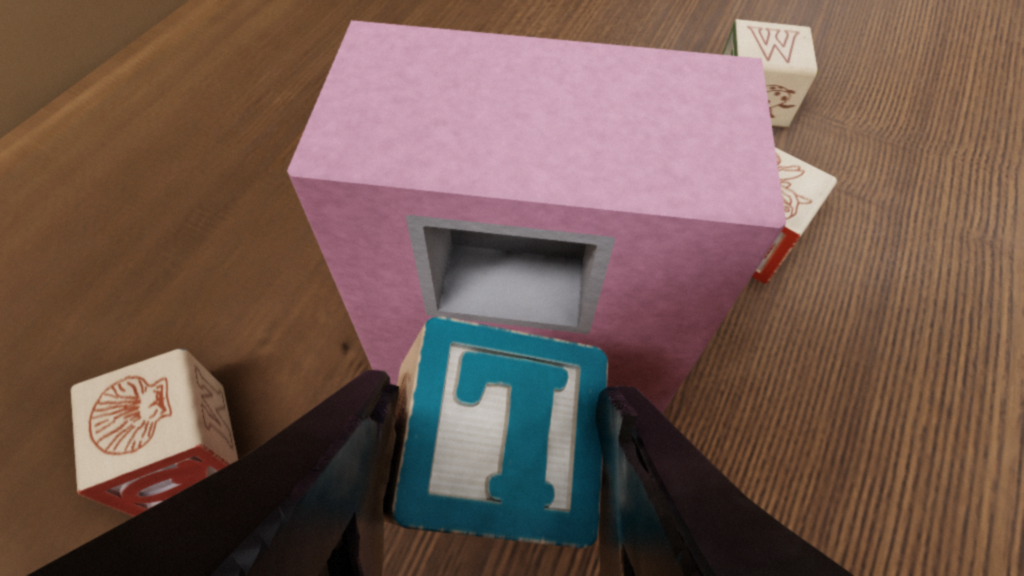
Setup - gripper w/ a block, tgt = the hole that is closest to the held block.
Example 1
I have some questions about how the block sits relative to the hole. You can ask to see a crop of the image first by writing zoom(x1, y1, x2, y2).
zoom(260, 60, 740, 540)
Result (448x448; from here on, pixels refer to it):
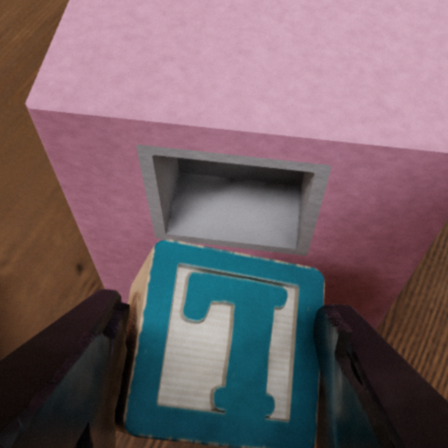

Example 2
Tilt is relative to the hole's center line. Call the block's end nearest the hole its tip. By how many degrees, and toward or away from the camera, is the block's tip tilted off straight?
11 degrees, toward the camera.

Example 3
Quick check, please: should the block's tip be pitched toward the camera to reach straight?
No

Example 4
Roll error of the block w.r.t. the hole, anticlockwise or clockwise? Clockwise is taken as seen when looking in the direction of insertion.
Clockwise

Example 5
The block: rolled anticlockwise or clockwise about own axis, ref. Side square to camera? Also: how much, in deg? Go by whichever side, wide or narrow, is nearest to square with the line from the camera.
Clockwise, 13°

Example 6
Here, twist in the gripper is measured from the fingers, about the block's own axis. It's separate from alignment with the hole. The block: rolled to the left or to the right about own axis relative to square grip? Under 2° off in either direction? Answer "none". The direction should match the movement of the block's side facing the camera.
Right

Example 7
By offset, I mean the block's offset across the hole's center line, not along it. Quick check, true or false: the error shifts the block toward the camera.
True

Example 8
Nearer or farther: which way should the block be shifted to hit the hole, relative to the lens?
Farther

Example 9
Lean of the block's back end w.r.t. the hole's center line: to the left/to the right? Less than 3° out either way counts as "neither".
neither
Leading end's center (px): (220, 272)
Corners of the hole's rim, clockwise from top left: (151, 154), (314, 172), (296, 249), (165, 234)
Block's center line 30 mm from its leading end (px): (199, 440)
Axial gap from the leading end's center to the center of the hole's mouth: 17.5 mm
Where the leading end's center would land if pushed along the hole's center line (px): (232, 196)
